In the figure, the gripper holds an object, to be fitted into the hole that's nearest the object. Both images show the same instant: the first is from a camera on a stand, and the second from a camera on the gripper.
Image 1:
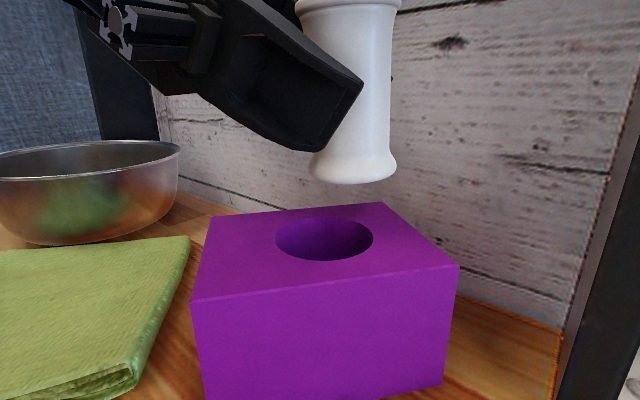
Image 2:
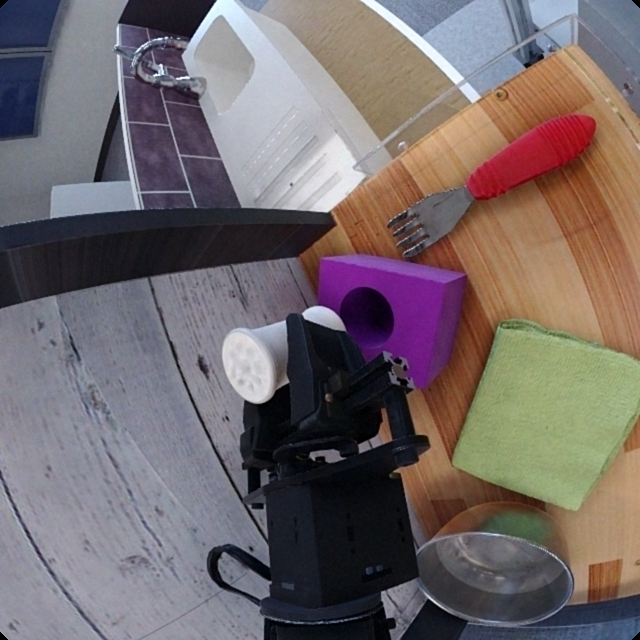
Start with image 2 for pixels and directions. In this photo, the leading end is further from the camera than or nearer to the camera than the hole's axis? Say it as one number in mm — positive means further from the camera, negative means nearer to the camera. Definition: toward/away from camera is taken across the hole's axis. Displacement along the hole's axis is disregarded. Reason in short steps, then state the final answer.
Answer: Image 2: leading end at (322, 335), hole at (365, 318)
Image 1: leading end at (351, 170), hole at (323, 235)
Let g be the gap along the axis, d the offset away from image 2's camera, and s the offset downward in image 2
s ≈ 0.1 mm
In image 2 it looks 22.7 mm out along the axis: 0.57 g + 0.82 d = 22.7
In image 1 it looks 22.1 mm out along the axis: 0.9 g + 0.32 d + 0.3 s = 22.1
Solving: g = 19.5 mm, d = 14.1 mm
So: 14.1
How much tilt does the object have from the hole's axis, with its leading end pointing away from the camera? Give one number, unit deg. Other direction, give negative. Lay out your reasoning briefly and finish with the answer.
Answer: If it were straight, the object would be seen about 43° from end-on
It's seen about 39° from end-on
Its tail end leans 43 - 39 = 4° nearer to the camera, so its leading end points further from the camera
So: 4
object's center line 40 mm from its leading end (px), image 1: (348, 42)
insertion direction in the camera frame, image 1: [0.01, 0.94, 0.33]
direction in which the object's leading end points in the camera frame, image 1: [0.06, 0.93, 0.37]
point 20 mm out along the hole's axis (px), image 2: (342, 327)
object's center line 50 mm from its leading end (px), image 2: (245, 367)
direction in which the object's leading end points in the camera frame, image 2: [0.59, -0.20, 0.78]
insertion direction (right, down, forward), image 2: [0.64, -0.22, 0.74]
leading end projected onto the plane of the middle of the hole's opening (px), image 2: (345, 326)
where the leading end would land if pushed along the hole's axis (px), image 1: (350, 223)
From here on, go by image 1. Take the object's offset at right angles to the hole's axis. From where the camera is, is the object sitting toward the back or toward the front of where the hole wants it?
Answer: back
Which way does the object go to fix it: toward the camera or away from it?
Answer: Toward the camera, 10.7 mm.
